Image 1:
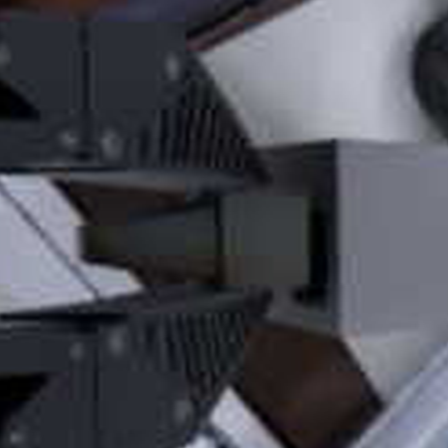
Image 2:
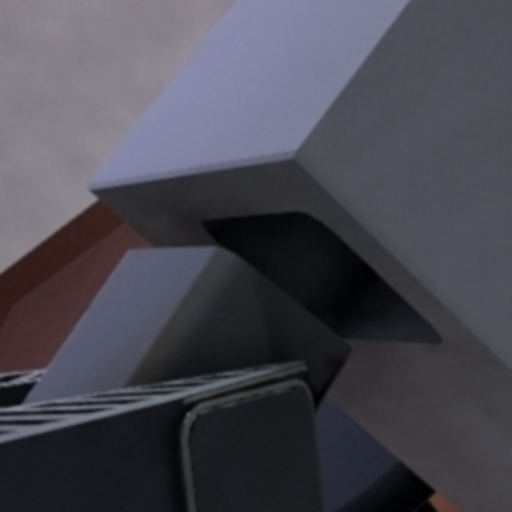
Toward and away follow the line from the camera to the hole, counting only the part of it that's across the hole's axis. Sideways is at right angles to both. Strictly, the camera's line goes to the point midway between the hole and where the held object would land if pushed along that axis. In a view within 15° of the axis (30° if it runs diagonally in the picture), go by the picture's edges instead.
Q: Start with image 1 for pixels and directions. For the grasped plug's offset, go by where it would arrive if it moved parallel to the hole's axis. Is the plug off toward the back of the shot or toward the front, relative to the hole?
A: Toward the front
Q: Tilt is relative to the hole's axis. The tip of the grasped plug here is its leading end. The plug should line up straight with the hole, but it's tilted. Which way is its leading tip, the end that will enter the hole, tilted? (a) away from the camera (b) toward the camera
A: b
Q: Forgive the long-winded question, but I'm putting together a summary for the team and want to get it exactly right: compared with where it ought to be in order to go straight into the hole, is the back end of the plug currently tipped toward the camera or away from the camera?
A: Away
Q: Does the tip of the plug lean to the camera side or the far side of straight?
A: It leans to the camera side, by 4.0°.
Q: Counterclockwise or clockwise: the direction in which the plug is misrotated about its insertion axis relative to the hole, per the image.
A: clockwise
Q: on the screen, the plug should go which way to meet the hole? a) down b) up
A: a
